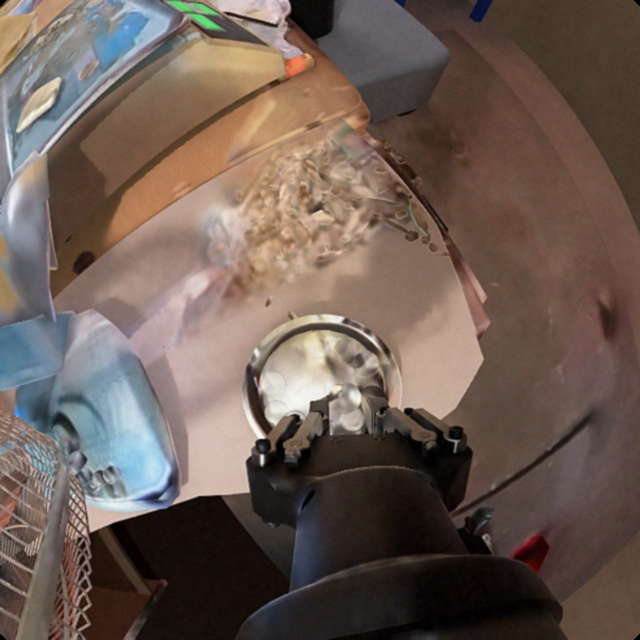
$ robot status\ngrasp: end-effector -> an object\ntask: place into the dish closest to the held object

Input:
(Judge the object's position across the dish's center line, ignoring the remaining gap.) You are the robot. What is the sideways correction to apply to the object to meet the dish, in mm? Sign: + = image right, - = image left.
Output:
-16.4 mm
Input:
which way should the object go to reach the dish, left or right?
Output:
left
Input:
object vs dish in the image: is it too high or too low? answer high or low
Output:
high
